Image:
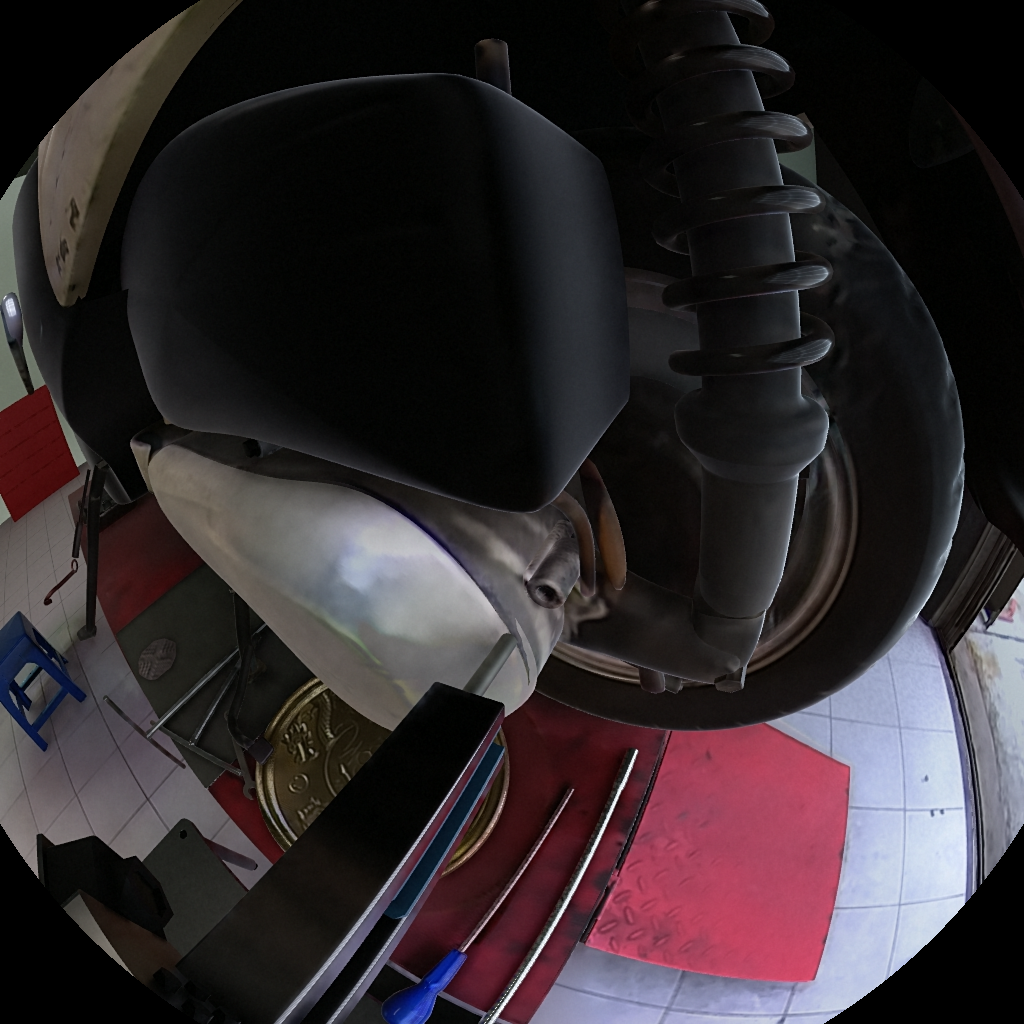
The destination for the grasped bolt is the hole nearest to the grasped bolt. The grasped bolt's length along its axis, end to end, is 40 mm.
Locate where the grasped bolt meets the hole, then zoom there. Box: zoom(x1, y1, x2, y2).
zoom(400, 560, 570, 730)
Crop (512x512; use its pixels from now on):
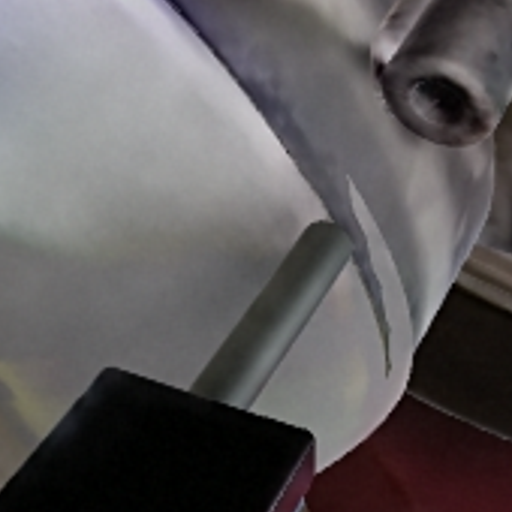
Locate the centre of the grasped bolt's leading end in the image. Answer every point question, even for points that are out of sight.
(331, 238)
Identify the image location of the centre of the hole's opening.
(435, 104)
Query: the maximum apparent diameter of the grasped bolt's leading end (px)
53 px
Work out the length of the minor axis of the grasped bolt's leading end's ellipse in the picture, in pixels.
36 px
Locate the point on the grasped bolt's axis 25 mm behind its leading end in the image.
(225, 391)
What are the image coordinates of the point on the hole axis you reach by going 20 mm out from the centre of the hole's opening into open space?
(358, 223)
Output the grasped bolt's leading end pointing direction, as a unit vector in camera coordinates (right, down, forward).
[0.40, -0.37, 0.84]
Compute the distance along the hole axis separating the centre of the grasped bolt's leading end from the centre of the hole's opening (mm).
20.8 mm
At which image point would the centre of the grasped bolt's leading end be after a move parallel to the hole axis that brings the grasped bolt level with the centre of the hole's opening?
(411, 116)
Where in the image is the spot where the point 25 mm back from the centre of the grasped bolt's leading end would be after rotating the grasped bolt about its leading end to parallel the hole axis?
(212, 411)
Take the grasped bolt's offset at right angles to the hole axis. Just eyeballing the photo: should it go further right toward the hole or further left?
It should go further right.
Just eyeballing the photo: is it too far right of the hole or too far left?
It's too far left.
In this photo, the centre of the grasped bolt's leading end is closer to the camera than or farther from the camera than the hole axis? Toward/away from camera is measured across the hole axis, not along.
Farther
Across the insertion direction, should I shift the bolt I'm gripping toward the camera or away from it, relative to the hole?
I should shift it toward the camera.
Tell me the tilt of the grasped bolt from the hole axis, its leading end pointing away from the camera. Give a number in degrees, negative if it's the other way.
11.4
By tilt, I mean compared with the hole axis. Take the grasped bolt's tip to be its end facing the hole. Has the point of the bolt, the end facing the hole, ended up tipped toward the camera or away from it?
Away from it
